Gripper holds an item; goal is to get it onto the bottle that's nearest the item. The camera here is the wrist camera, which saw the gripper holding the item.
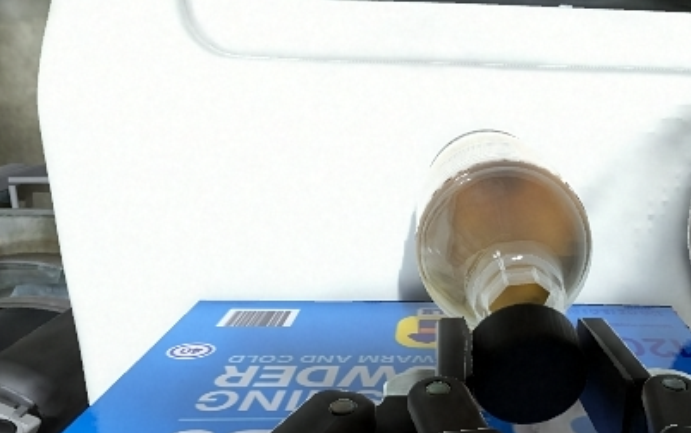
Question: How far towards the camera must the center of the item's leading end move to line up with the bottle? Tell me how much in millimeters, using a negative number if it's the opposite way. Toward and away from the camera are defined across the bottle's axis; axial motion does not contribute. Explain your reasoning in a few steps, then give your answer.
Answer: Leading end at [522, 350], bottle at [525, 317]
Gap along the axis ≈ 15.5 mm
Pushed straight on, it lands at [515, 326]
Its miss has a component of 6.2 px away from the camera
Scale that way ≈ 3.2 px/mm
Offset = 6.2 / 3.2 = 1.9 mm
=> 1.9
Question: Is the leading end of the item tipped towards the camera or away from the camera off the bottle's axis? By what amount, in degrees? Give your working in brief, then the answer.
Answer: If it were straight, the item would be seen about 27° from end-on
It's seen about 38° from end-on
Its rear end leans 38 - 27 = 11° away from the camera, so its leading end points towards the camera
=> 11° towards
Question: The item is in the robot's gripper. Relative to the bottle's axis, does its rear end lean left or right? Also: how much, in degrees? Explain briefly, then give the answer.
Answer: Leading end at [522, 350]
10 mm back along its center line: [528, 374]
If it were straight, that would be at [526, 368]
The difference has a component of 0.2 px right
At about 4.03 px/mm, that's 0.2 / 4.03 = 0.0 mm
Its rear end leans asin(0.0 / 10) = 0° that way
=> 0°
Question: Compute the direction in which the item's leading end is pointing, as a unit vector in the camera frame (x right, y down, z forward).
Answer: [-0.06, -0.48, 0.87]
